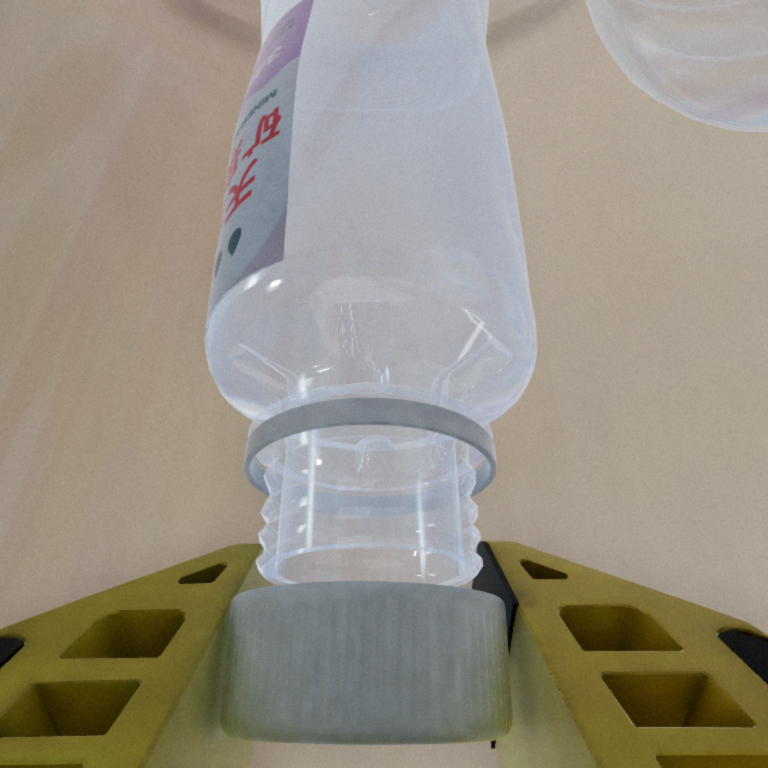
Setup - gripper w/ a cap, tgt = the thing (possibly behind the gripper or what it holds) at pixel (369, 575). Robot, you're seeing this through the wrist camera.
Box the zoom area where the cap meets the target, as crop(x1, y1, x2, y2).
crop(70, 318, 520, 768)
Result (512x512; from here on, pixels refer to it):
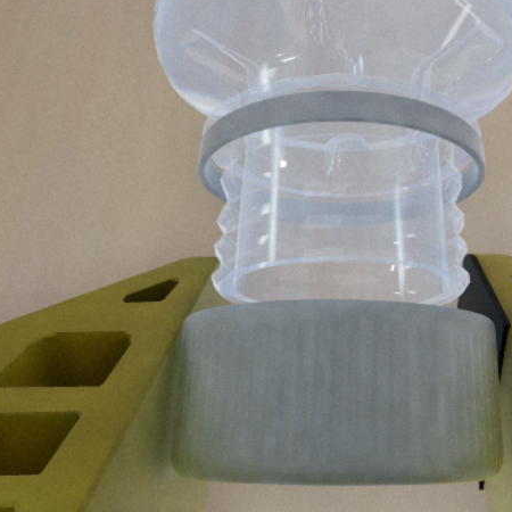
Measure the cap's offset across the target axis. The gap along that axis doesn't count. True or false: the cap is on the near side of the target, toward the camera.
False
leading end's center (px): (339, 326)
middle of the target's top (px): (340, 292)
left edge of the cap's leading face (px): (186, 324)
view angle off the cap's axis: 82 degrees
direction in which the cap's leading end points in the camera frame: [0.01, -0.88, 0.47]
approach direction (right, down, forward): [0.00, -0.86, 0.51]
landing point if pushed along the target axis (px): (340, 299)
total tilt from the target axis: 2 degrees
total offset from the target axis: 4 mm
